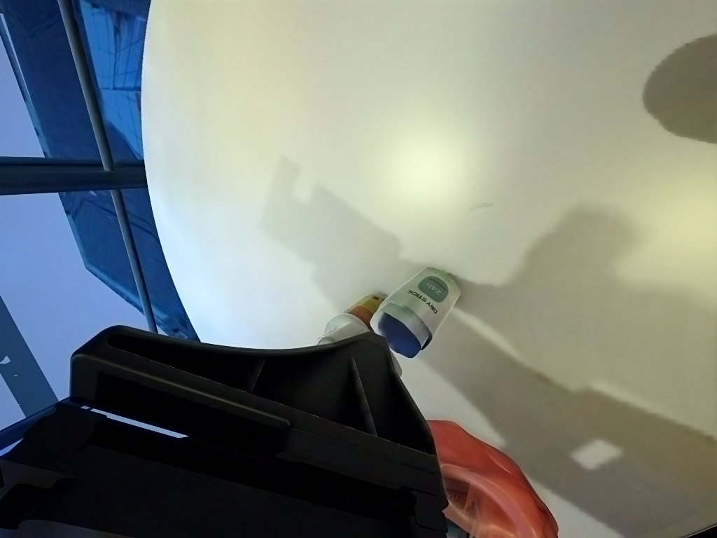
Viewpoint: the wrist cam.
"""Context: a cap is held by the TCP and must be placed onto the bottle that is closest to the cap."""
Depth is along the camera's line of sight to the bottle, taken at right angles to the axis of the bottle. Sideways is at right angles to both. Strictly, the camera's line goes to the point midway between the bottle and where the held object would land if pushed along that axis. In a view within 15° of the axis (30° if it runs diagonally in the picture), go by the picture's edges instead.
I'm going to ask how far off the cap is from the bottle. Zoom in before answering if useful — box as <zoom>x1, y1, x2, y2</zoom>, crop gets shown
<zoom>320, 280, 460, 420</zoom>
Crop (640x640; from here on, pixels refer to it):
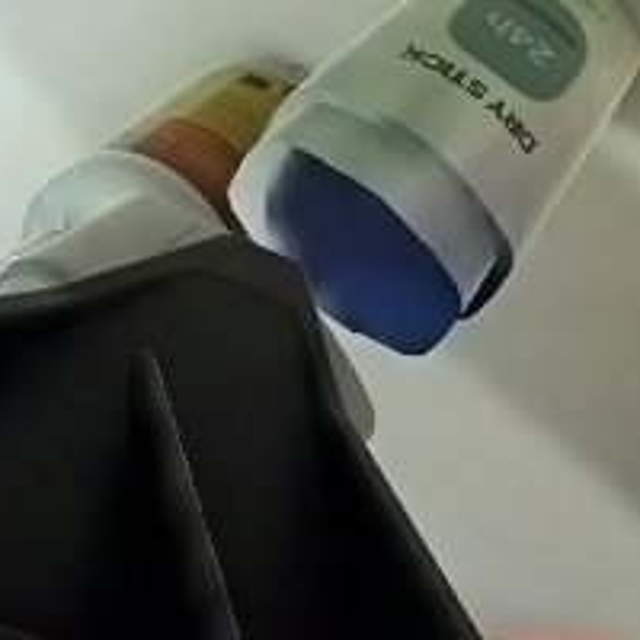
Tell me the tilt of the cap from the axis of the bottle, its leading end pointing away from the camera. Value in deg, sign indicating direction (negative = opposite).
8.7
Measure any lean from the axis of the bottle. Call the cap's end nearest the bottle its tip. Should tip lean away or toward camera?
toward
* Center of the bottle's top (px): [339, 247]
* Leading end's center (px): [220, 342]
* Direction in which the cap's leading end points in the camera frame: [0.52, -0.13, 0.85]
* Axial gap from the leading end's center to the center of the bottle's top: 32 mm
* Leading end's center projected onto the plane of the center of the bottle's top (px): [326, 230]
